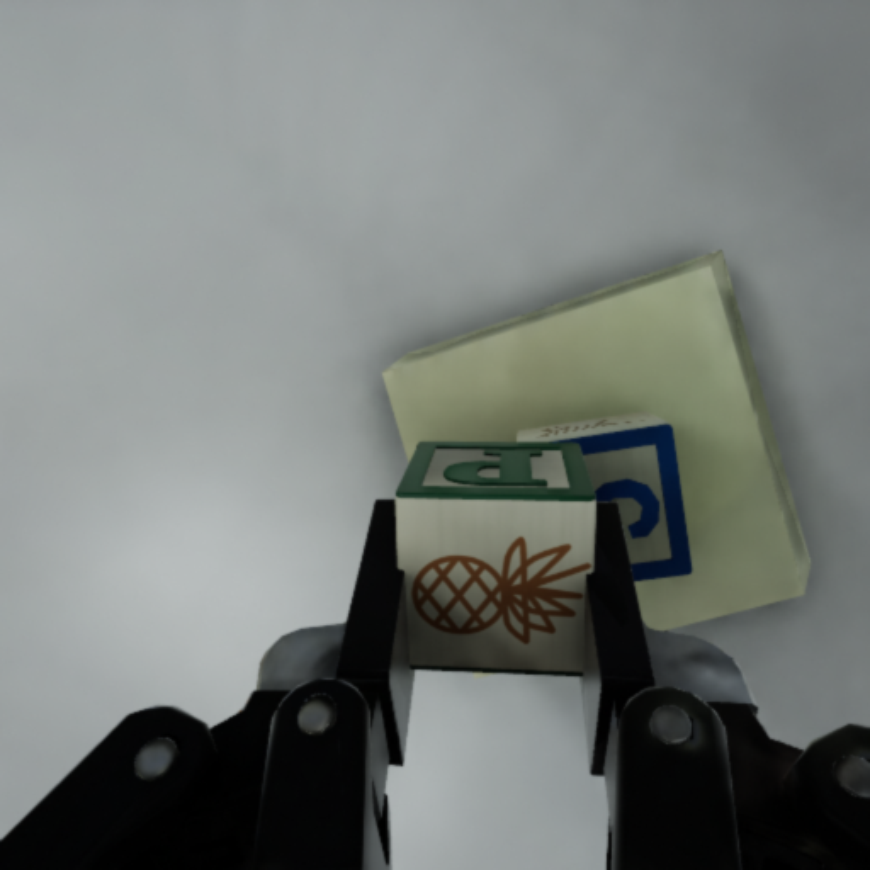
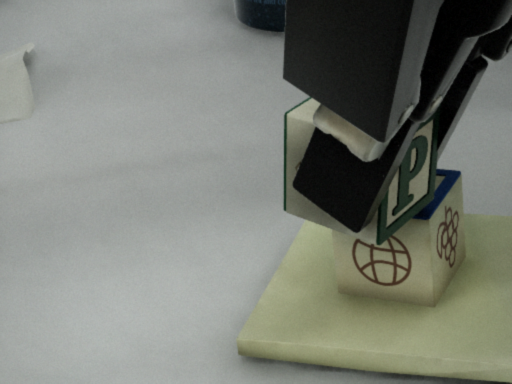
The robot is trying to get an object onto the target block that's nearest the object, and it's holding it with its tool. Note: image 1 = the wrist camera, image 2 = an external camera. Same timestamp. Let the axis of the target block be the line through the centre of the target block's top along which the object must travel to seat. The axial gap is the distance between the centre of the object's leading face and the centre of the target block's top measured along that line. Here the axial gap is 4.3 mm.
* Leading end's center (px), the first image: [497, 516]
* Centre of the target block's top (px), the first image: [604, 510]
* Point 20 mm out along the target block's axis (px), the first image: [618, 536]
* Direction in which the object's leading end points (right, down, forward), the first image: [0.10, -0.25, 0.96]
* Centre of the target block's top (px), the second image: [395, 188]
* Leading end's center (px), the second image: [359, 205]
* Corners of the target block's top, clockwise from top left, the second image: [366, 162], [462, 170], [429, 217], [327, 206]
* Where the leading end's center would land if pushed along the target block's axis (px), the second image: [360, 220]
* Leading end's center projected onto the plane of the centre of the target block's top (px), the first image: [498, 511]
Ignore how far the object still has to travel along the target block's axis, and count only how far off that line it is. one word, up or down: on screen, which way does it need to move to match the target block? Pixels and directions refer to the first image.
up
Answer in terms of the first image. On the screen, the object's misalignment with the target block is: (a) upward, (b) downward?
(b) downward
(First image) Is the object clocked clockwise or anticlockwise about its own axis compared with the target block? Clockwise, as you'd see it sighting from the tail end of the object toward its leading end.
Clockwise
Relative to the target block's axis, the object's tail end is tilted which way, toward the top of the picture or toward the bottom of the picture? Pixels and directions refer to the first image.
Down
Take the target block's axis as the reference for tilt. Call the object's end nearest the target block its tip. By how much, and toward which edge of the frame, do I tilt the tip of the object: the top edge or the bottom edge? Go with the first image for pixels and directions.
8.1° toward the bottom edge
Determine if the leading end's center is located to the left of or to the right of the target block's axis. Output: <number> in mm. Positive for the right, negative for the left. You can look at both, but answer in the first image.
-20
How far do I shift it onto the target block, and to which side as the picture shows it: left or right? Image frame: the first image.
20 mm to the right
